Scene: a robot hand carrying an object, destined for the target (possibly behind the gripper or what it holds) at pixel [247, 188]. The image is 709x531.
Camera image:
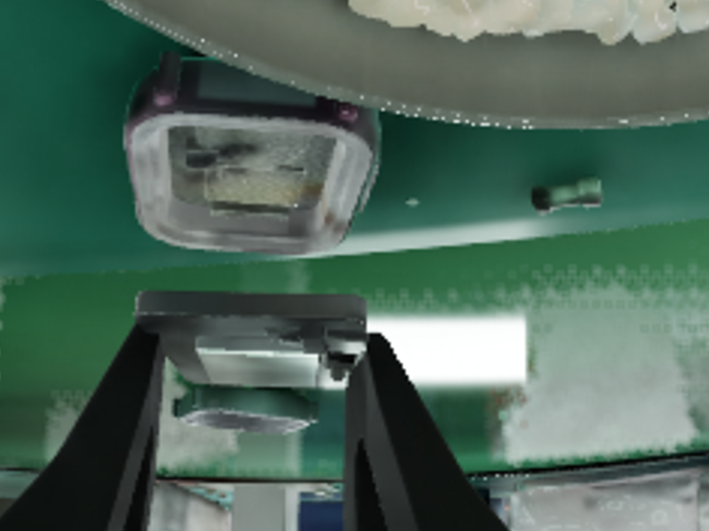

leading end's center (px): [264, 335]
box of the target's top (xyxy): [146, 116, 355, 242]
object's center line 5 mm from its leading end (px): [262, 369]
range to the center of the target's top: 12.2 cm
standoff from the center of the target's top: 22 mm
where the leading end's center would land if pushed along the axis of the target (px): [270, 196]
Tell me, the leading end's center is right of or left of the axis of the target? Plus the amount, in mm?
right, 4 mm
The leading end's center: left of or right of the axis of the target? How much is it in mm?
right, 4 mm
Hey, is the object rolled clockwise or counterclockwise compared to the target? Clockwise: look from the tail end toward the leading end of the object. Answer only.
counterclockwise
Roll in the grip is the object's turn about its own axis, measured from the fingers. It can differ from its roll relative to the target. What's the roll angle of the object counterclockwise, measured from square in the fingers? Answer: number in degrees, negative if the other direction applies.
10
